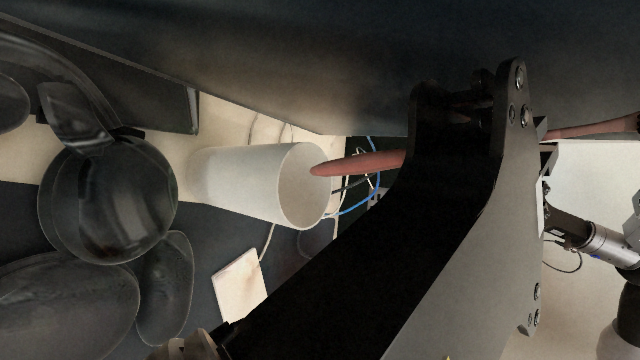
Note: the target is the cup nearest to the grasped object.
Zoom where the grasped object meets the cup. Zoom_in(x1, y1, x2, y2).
zoom_in(180, 50, 420, 290)
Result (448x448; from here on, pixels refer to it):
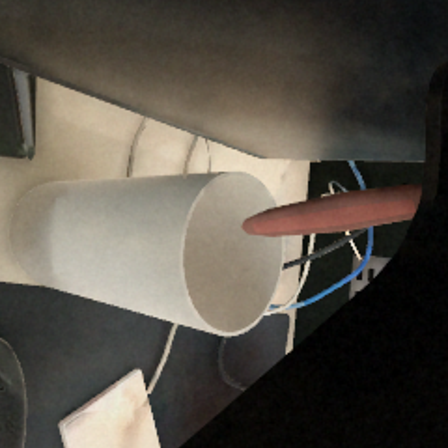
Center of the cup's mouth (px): [238, 254]
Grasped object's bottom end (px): [242, 227]
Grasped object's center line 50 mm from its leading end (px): [354, 210]
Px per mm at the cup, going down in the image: 2.2
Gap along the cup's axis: 13 mm
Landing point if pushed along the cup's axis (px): [219, 225]
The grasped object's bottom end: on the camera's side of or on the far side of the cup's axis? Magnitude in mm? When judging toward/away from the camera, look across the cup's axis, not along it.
Camera's side, 15 mm
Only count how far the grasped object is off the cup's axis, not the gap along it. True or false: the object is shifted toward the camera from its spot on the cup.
True
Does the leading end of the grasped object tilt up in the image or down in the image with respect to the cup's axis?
Down
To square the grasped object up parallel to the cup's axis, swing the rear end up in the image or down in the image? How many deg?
Down, 9°
